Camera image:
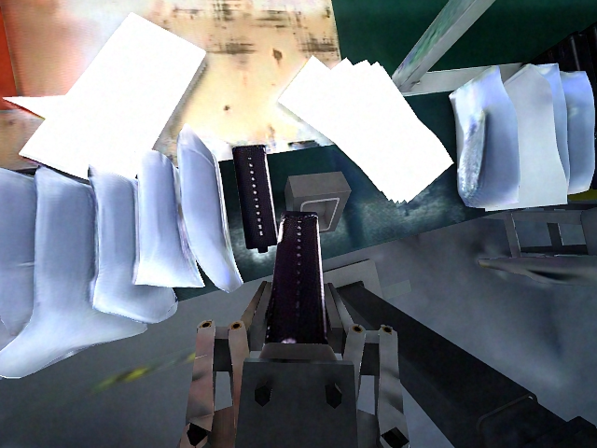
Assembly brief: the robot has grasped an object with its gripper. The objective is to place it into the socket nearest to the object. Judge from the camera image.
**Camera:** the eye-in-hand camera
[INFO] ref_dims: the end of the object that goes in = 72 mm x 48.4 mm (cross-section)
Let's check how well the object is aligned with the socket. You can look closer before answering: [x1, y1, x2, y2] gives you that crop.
[190, 140, 410, 360]
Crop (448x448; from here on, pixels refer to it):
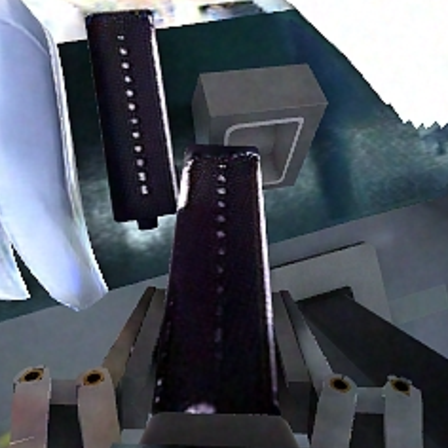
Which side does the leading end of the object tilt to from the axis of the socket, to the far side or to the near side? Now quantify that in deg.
13° to the far side
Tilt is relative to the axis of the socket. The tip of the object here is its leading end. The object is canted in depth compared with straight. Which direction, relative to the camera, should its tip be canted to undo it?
Toward the camera
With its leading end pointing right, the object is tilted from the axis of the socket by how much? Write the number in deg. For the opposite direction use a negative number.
10
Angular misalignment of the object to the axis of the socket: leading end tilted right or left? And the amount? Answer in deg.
10° right
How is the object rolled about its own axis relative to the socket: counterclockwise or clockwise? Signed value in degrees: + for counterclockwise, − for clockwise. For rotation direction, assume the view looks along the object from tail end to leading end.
0
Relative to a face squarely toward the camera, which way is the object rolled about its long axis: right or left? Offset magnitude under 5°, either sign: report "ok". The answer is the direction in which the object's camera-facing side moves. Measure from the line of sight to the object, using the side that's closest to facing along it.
ok
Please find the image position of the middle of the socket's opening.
(258, 158)
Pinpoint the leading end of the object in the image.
(220, 180)
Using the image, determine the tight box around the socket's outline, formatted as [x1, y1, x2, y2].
[223, 120, 300, 188]
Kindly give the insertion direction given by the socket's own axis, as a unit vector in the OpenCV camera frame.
[-0.20, -0.81, 0.55]
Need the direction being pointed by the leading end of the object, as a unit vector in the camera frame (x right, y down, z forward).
[0.02, -0.71, 0.71]
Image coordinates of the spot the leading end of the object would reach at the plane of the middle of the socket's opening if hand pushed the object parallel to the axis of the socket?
(217, 166)
